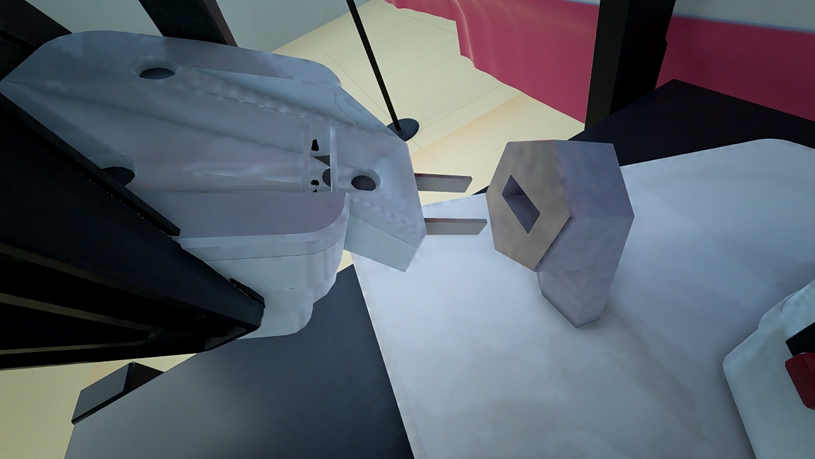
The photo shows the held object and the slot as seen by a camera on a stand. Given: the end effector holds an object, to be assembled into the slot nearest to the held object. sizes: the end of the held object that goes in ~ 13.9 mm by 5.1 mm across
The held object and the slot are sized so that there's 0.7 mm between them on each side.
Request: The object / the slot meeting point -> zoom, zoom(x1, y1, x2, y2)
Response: zoom(220, 0, 660, 440)
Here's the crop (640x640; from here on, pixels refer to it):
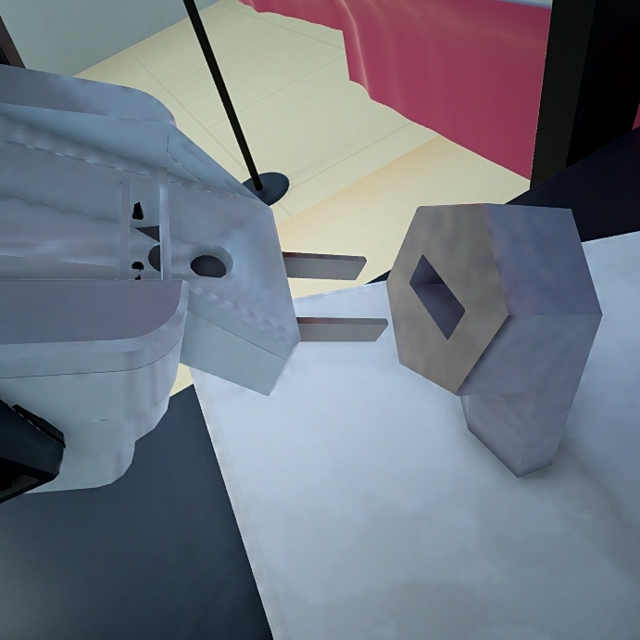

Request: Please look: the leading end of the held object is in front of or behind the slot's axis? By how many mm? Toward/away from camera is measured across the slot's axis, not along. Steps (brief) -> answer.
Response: Leading end at (370, 298), slot at (434, 295)
Gap along the axis ≈ 11.8 mm
Pushed straight in, it lands at (433, 298)
Its miss has a component of 1.0 px away from the viewer
Scale that way ≈ 3.56 px/mm
Offset = 1.0 / 3.56 = 0.3 mm
Answer: Behind, 0.3 mm

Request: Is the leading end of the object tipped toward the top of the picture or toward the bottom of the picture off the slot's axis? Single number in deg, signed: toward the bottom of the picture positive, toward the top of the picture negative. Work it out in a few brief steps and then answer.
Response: Leading end at (370, 298)
50 mm back along its center line: (30, 288)
If it were straight, that would be at (32, 297)
The difference has a component of 8.9 px toward the top of the picture
At about 7.56 px/mm, that's 8.9 / 7.56 = 1.2 mm
Its rear end leans asin(1.2 / 50) = 1° that way, so its leading end points toward the bottom of the picture
Answer: 1

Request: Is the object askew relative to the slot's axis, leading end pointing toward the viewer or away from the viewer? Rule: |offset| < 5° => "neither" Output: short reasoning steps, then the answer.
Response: If it were straight, the object would be seen about 63° from end-on
It's seen about 61° from end-on
Its rear end leans 63 - 61 = 2° toward the viewer, so its leading end points away from the viewer
Answer: neither

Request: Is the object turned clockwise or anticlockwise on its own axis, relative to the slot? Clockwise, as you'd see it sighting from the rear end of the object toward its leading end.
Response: Clockwise

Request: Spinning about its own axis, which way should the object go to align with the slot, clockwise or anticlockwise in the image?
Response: It should go anticlockwise.
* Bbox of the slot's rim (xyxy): [408, 253, 465, 341]
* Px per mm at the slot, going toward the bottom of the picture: 5.9
